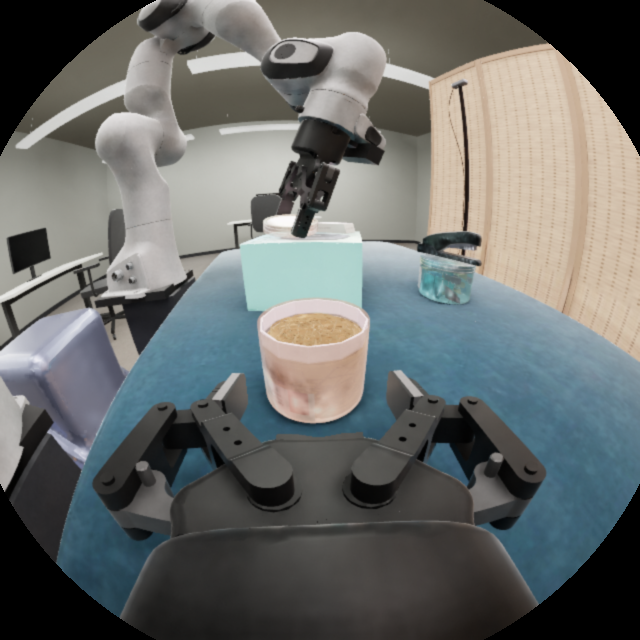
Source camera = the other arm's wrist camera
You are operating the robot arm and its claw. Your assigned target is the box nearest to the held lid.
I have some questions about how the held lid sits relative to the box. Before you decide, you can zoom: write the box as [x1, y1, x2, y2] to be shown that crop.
[120, 90, 410, 380]
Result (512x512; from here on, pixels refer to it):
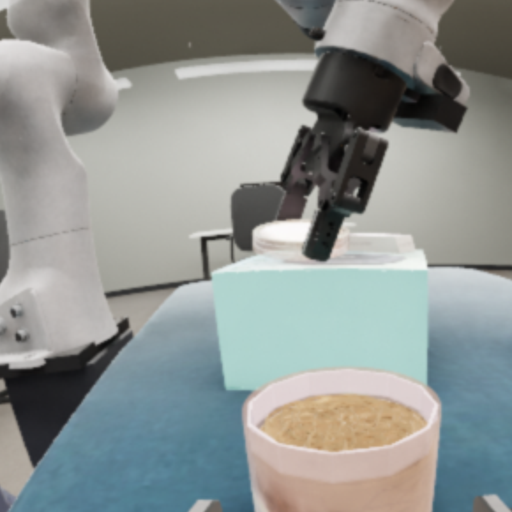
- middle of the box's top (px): [333, 255]
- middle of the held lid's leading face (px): [300, 246]
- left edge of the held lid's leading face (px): [252, 246]
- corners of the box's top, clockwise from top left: [210, 271], [273, 250], [423, 249], [428, 268]
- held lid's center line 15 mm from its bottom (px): [301, 229]
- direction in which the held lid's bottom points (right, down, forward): [-0.06, 0.80, 0.59]
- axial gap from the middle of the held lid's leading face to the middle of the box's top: 10.3 mm
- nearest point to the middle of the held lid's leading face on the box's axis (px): [332, 244]
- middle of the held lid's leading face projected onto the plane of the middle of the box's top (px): [301, 257]
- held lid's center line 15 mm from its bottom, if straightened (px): [300, 229]
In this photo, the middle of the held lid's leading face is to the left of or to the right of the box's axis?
left
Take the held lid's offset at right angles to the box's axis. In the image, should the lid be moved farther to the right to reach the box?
Yes
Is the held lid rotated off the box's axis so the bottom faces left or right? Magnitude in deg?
left, 3 degrees
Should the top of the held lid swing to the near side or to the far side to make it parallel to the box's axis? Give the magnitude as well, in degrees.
far side, 11 degrees
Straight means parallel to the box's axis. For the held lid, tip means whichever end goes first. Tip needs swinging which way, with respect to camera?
Toward the camera.
